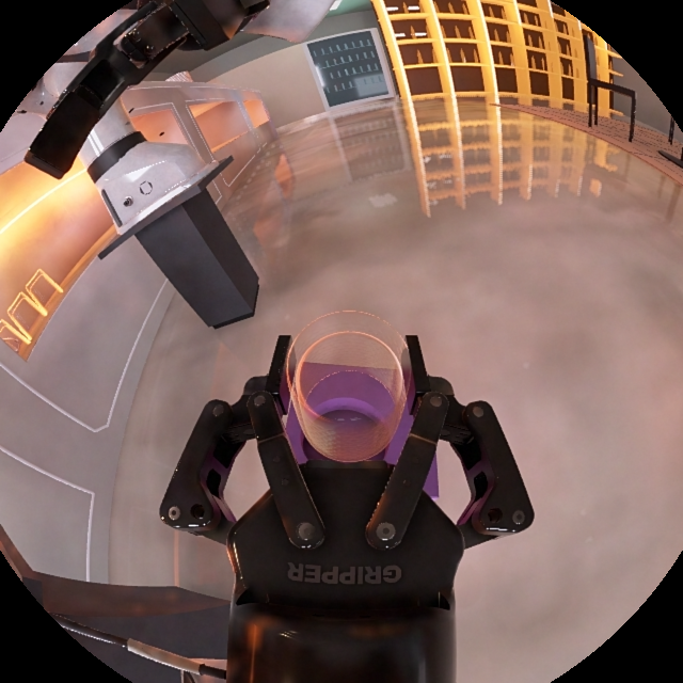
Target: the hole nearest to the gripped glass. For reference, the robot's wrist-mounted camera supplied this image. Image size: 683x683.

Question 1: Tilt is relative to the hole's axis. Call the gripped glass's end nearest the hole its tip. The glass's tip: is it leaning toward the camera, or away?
away

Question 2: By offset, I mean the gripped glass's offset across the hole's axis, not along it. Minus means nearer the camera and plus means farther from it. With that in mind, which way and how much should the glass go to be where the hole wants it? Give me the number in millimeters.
-3.8 mm

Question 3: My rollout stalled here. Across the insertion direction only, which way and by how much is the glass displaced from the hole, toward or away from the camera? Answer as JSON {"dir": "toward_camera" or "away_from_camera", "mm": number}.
{"dir": "away_from_camera", "mm": 3.8}

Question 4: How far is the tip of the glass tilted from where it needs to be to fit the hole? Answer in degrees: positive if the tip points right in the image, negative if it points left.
+2°

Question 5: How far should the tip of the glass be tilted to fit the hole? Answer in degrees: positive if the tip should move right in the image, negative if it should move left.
-2°
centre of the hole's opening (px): [345, 435]
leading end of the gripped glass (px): [349, 413]
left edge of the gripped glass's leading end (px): [301, 407]
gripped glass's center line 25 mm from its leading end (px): [349, 403]
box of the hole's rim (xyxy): [300, 397, 390, 478]
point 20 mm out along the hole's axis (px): [346, 425]
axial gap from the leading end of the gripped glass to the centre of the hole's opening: 35.0 mm
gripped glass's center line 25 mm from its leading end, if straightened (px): [351, 396]
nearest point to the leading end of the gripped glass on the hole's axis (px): [347, 417]
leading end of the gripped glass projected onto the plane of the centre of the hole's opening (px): [347, 431]
